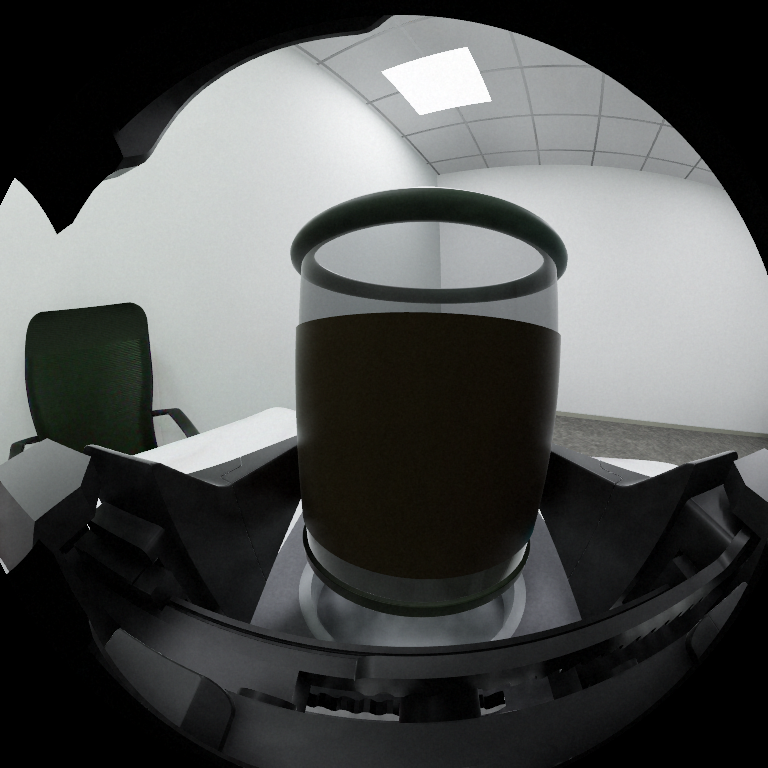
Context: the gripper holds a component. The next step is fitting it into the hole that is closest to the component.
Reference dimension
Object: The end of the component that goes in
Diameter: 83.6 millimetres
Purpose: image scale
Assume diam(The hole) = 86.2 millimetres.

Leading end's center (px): (416, 536)
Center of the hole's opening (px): (413, 579)
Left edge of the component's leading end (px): (311, 523)
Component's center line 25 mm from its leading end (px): (421, 477)
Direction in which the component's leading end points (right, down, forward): [-0.03, 1.00, 0.07]
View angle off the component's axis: 56°
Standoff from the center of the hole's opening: 25.4 mm
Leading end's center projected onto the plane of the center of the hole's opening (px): (413, 578)
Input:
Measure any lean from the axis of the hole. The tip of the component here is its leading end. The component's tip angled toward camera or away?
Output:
toward
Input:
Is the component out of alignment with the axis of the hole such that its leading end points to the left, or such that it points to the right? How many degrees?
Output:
1° left
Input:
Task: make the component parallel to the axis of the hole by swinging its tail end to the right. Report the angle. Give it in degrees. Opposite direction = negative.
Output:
-1
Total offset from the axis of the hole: 0.5 mm
